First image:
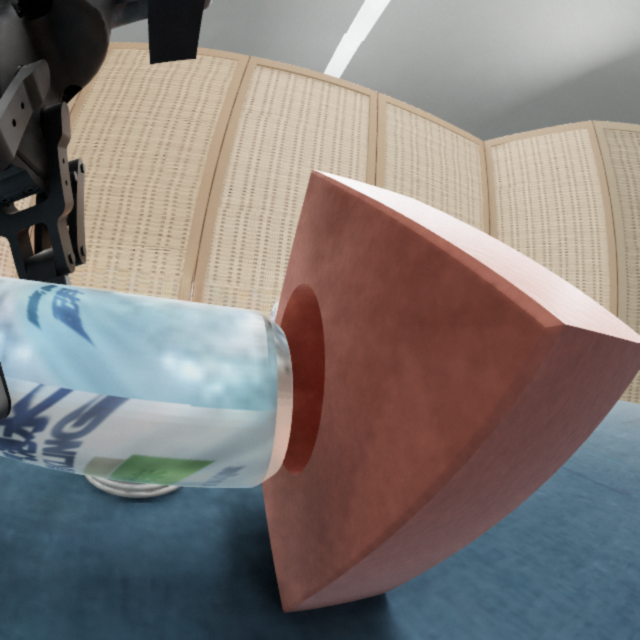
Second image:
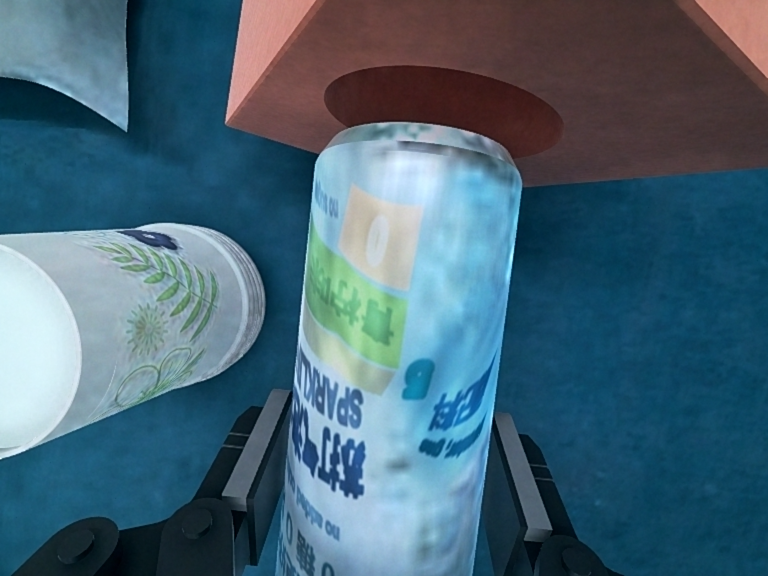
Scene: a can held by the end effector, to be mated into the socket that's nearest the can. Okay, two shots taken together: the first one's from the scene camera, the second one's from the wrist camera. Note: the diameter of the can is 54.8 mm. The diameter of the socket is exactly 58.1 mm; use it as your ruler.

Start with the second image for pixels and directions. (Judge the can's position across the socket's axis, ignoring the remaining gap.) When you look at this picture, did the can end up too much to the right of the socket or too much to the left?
left
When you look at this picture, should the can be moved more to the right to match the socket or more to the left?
right
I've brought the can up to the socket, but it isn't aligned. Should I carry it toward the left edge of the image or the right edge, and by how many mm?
The right edge, 3.7 mm
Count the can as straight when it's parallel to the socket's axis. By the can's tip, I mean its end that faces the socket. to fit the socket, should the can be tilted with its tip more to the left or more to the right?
right
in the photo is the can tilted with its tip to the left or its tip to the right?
left
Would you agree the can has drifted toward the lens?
No
